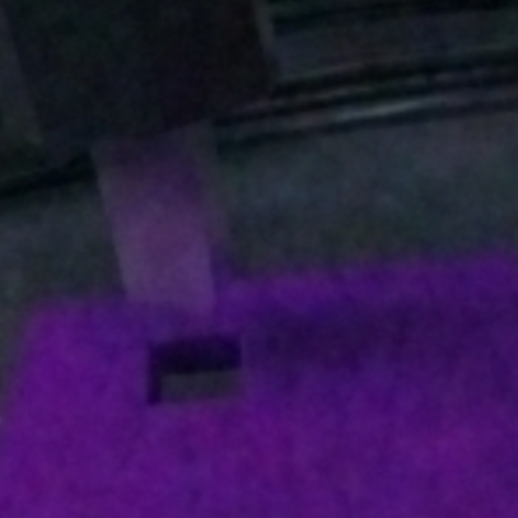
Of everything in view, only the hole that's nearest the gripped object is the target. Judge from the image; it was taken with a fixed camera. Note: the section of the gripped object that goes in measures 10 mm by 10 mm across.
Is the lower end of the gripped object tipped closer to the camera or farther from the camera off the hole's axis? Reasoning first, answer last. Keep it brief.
If it were straight, the gripped object would be seen about 56° from end-on
It's seen about 60° from end-on
Its top leans 60 - 56 = 4° farther from the camera, so its lower end points closer to the camera
Final answer: closer
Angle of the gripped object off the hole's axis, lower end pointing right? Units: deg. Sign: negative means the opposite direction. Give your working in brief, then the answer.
Lower end at [188, 309]
30 mm back along its center line: [130, 41]
If it were straight, that would be at [128, 45]
The difference has a component of 3.4 px right
At about 10.55 px/mm, that's 3.4 / 10.55 = 0.3 mm
Its top leans asin(0.3 / 30) = 1° that way, so its lower end points left
Final answer: -1
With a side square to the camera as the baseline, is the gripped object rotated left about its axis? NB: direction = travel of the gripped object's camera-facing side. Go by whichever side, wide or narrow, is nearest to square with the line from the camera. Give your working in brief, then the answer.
Across its lower end, its midline runs from [154, 309] to [223, 309]
Square to the camera, that would run from [153, 315] to [223, 303]
So it's rolled about 18° left
Final answer: yes
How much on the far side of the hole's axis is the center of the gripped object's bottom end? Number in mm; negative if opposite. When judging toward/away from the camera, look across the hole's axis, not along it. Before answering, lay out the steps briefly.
Lower end at [188, 309], hole at [196, 365]
Gap along the axis ≈ 9.2 mm
Pushed straight in, it lands at [199, 372]
Its miss has a component of 7.9 px closer to the camera
Scale that way ≈ 5.21 px/mm
Offset = 7.9 / 5.21 = 1.5 mm
Final answer: -1.5
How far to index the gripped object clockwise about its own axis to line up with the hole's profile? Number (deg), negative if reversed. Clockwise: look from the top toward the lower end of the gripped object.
-12
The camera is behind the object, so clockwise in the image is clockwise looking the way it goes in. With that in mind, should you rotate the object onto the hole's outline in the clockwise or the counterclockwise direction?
Rotate it in the counterclockwise direction.
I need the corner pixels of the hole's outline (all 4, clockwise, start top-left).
[152, 341], [242, 331], [246, 392], [146, 402]
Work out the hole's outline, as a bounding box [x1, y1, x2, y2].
[146, 331, 246, 402]
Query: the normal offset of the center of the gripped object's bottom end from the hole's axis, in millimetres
1.5 mm
